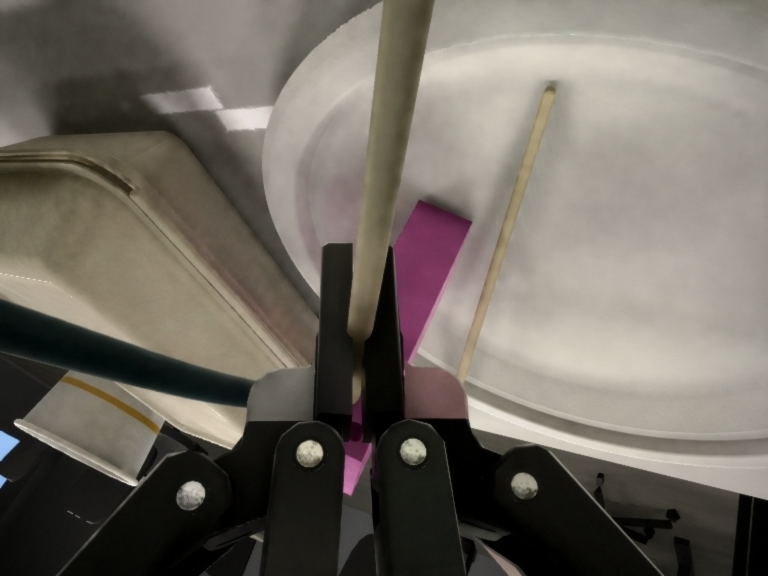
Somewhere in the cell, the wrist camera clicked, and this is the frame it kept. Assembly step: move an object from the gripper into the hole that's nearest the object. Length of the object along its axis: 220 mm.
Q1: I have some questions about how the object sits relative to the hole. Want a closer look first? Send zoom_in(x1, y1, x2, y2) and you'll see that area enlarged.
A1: zoom_in(280, 320, 410, 450)
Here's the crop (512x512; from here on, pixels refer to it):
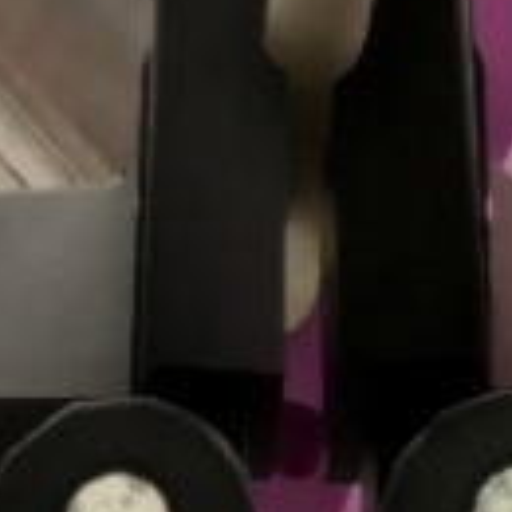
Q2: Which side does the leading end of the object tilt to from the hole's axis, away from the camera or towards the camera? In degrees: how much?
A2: Away, 1°
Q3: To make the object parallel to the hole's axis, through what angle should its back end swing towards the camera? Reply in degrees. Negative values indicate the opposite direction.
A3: -1
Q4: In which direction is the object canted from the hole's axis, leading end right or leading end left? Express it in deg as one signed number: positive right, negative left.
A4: 0
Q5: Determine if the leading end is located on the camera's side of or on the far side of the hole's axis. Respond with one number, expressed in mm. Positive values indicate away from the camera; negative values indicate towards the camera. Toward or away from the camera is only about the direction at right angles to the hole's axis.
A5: 2.6
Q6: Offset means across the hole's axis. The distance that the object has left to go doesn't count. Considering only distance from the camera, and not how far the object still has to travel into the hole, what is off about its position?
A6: It is too far from the camera
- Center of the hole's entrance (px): [291, 439]
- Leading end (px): [276, 295]
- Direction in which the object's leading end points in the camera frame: [-0.10, 0.47, 0.88]
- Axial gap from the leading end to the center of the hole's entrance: 22.8 mm
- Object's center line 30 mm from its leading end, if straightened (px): [306, 109]
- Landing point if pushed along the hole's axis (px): [259, 397]
